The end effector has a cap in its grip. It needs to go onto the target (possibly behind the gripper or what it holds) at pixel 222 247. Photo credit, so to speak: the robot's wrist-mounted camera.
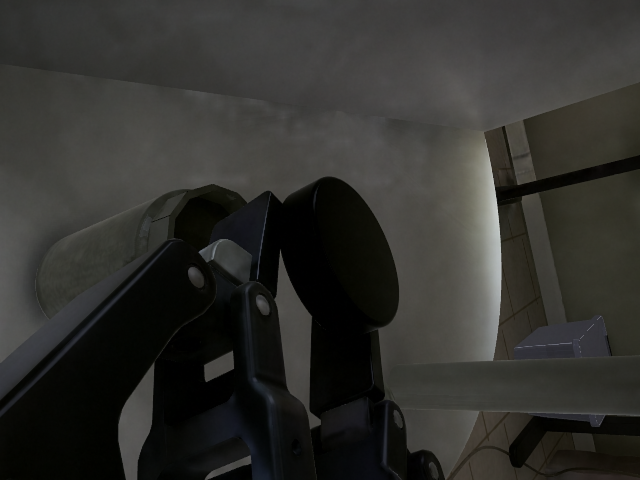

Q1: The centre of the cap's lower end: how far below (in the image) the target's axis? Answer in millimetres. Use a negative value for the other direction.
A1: 11.6
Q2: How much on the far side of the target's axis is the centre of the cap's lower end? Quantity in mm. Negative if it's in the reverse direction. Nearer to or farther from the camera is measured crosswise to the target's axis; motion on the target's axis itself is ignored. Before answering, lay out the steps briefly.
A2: Leading end at [326, 263], target at [222, 247]
Gap along the axis ≈ 27.8 mm
Pushed straight on, it lands at [261, 276]
Its miss has a component of 31.7 px farther from the camera
Scale that way ≈ 2.39 px/mm
Offset = 31.7 / 2.39 = 13.3 mm
=> 13.3
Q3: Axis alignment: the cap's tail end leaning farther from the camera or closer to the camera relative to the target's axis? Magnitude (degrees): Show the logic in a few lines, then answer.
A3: If it were straight, the cap would be seen about 51° from end-on
It's seen about 62° from end-on
Its tail end leans 62 - 51 = 11° farther from the camera, so its leading end points closer to the camera
=> 11° farther
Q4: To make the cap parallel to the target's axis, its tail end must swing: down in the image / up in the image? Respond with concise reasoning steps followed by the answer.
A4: Leading end at [326, 263]
10 mm back along its center line: [355, 250]
If it were straight, that would be at [353, 257]
The difference has a component of 6.1 px up in the image
At about 3.56 px/mm, that's 6.1 / 3.56 = 1.7 mm
Its tail end leans asin(1.7 / 10) = 10° that way, so its leading end points down in the image
=> down
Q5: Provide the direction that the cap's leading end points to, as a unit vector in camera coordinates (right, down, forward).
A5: [-0.81, 0.37, 0.46]
